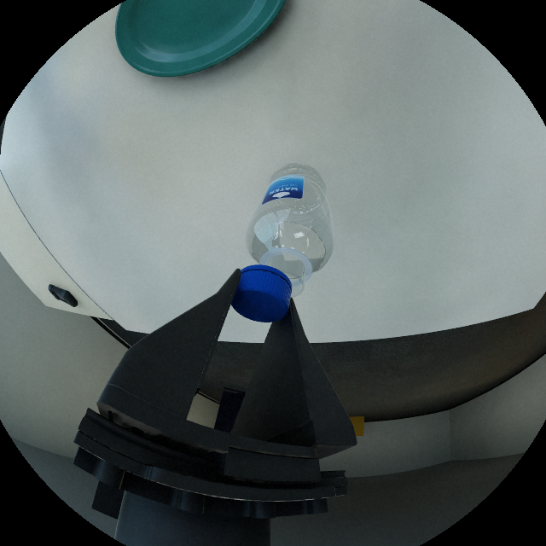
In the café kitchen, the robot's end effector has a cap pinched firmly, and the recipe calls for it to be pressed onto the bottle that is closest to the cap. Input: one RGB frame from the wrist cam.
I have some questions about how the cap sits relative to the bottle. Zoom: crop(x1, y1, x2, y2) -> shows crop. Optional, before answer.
crop(210, 210, 330, 330)
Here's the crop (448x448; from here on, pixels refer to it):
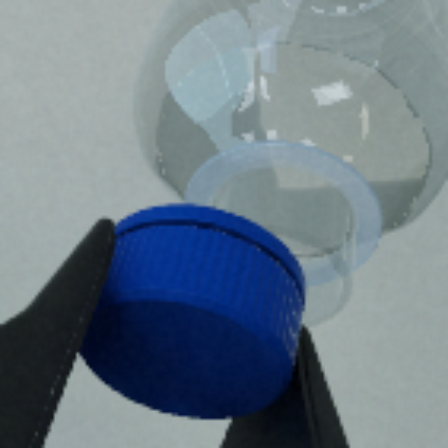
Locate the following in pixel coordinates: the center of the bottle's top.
(272, 281)
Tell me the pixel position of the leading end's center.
(201, 278)
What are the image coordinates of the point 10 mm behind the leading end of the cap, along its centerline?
(187, 334)
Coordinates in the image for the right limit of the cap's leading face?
(305, 300)
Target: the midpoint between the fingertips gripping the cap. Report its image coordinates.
(194, 307)
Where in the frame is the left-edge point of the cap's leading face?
(100, 256)
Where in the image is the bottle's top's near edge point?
(286, 226)
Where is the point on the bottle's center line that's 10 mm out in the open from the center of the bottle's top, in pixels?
(263, 335)
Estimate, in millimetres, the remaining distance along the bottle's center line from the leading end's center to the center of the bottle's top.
3.9 mm
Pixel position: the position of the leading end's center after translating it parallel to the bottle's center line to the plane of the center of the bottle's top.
(206, 258)
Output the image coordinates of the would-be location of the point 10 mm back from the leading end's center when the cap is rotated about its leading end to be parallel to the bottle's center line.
(188, 334)
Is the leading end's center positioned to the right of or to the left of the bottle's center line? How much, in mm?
10.2 mm left
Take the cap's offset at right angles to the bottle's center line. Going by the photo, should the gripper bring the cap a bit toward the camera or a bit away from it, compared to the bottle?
A bit away from the camera, 2.3 mm.
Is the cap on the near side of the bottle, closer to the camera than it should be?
Yes
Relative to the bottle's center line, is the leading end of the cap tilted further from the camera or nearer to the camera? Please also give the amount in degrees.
1 degree nearer
